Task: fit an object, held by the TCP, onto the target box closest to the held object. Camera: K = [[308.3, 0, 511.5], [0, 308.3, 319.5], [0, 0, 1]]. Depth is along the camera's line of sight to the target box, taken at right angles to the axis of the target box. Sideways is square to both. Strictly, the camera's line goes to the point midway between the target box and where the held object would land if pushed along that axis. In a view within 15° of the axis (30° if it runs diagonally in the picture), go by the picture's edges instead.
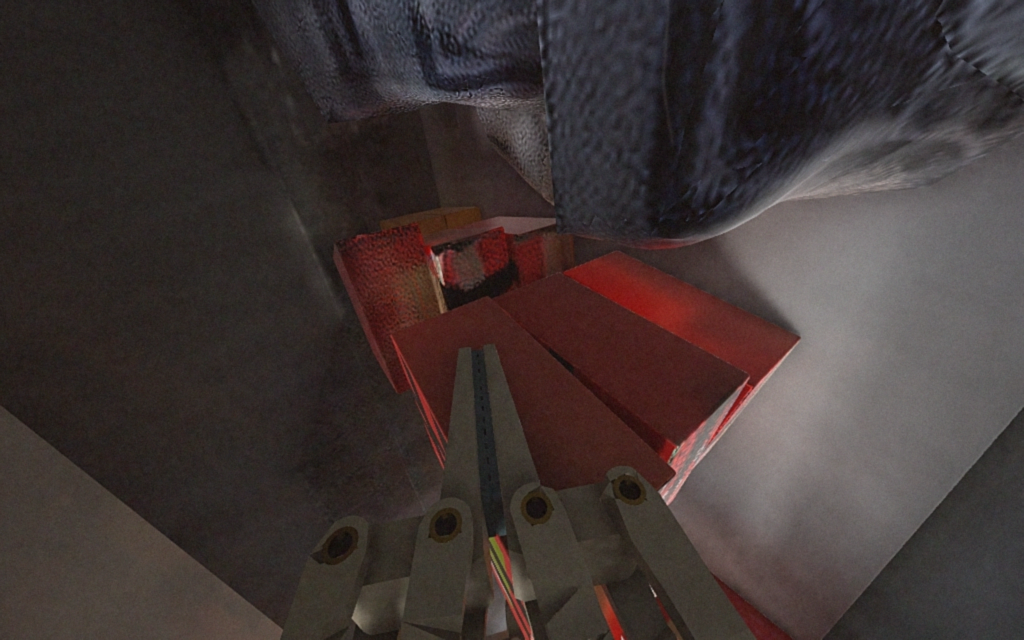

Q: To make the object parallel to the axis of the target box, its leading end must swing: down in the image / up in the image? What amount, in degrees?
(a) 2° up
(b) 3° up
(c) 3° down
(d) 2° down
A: a
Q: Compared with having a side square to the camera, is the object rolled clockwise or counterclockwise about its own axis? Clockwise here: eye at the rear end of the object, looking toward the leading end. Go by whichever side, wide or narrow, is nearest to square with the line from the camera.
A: counterclockwise
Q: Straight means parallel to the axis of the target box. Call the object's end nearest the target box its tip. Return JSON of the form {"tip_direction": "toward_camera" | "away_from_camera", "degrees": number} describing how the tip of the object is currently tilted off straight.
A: {"tip_direction": "toward_camera", "degrees": 3}
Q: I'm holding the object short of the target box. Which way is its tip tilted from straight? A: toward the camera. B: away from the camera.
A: A
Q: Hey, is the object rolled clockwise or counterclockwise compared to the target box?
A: clockwise
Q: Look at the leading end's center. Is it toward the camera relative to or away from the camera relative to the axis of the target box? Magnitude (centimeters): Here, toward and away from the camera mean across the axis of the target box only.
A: toward, 0.59 cm
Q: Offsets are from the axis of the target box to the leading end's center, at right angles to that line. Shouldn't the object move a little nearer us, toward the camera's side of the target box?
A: No
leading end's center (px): (549, 430)
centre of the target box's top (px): (552, 427)
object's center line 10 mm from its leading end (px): (535, 439)
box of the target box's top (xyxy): [489, 298, 679, 562]
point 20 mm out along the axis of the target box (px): (524, 446)
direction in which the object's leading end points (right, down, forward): [0.84, -0.37, 0.41]
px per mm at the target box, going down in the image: 1.8
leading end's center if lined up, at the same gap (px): (545, 431)
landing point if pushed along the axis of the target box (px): (556, 425)
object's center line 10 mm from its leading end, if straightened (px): (535, 440)
